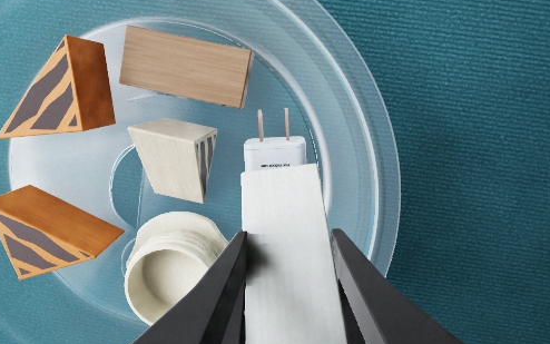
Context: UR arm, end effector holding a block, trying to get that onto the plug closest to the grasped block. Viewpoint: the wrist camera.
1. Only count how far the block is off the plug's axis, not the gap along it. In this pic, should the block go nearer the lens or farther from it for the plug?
Nearer

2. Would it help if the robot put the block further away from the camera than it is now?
No

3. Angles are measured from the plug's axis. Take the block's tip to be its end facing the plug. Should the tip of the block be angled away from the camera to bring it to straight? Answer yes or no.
yes

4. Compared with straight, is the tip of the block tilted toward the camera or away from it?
The tip is tilted 4° toward the camera.

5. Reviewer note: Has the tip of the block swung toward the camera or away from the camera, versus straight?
The tip has swung 4° toward the camera.

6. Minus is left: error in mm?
4.6 mm

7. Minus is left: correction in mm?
-4.6 mm

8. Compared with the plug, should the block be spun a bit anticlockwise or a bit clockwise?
clockwise

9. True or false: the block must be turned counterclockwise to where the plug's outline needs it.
False

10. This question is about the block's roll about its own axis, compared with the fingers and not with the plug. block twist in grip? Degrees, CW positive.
-5°
